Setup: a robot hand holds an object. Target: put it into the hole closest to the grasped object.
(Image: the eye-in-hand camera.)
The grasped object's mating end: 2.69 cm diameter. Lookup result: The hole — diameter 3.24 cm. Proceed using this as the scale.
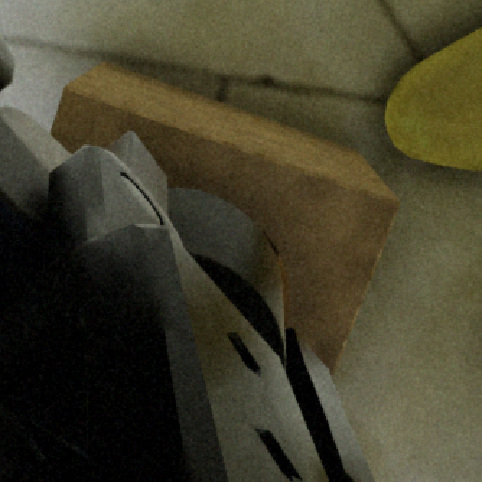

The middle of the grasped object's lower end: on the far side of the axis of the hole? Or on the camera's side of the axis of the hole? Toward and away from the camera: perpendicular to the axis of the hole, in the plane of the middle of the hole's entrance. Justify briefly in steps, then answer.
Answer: Leading end at (174, 288), hole at (175, 301)
Gap along the axis ≈ 16.2 mm
Pushed straight in, it lands at (179, 255)
Its miss has a component of 45.3 px towards the camera
Scale that way ≈ 6.87 px/mm
Offset = 45.3 / 6.87 = 6.6 mm
Final answer: Camera's side
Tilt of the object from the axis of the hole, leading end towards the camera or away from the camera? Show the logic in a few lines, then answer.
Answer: If it were straight, the object would be seen about 16° from end-on
It's seen about 21° from end-on
Its back end leans 21 - 16 = 5° away from the camera, so its leading end points towards the camera
Final answer: Towards
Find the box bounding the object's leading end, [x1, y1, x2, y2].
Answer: [68, 186, 281, 385]
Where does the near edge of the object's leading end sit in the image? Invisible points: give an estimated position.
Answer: (190, 185)
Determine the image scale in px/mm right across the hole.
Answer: 7.1
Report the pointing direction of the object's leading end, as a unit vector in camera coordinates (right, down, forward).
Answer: [0.05, -0.23, 0.97]
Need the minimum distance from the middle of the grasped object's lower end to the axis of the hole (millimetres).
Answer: 6.6
